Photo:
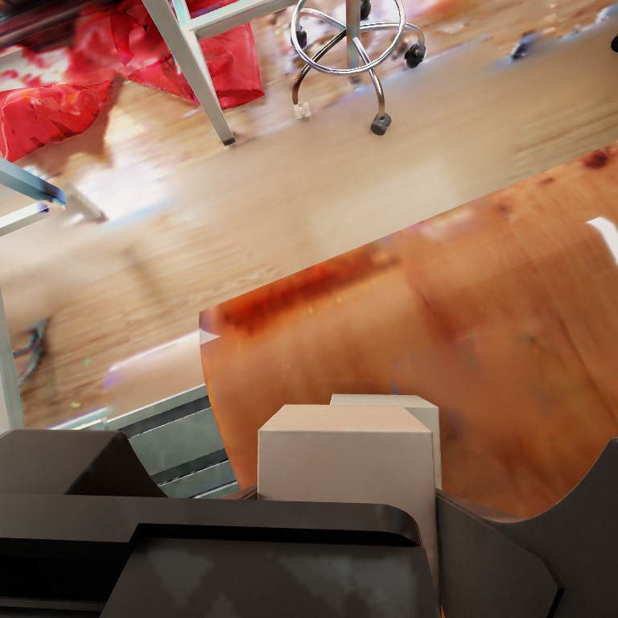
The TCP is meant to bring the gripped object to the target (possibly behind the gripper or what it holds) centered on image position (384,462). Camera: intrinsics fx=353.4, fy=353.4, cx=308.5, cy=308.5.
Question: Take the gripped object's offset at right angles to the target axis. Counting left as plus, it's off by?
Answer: 21.1 mm
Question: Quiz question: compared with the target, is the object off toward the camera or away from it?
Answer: Toward it
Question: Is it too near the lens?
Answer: Yes
